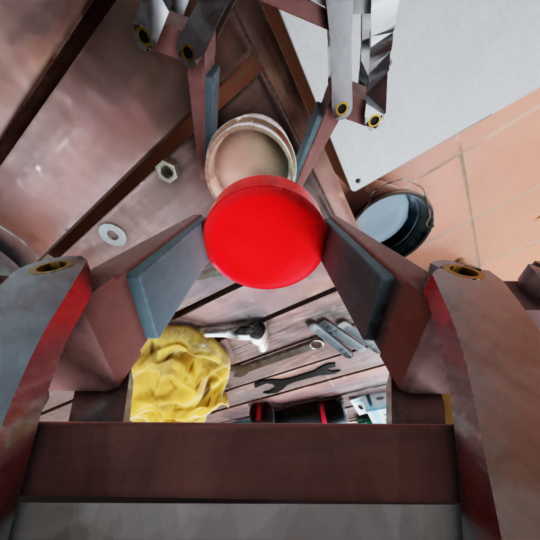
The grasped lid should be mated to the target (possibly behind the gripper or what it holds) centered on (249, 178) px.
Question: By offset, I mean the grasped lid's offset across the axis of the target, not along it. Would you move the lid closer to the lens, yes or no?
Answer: Yes

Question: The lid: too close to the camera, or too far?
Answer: Too far

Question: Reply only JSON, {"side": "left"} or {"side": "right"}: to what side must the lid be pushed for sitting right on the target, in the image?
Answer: {"side": "left"}

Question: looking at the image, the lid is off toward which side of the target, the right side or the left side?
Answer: the right side

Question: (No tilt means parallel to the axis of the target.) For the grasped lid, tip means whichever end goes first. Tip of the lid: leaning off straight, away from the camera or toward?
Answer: Toward

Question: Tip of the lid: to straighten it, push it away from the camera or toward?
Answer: Away
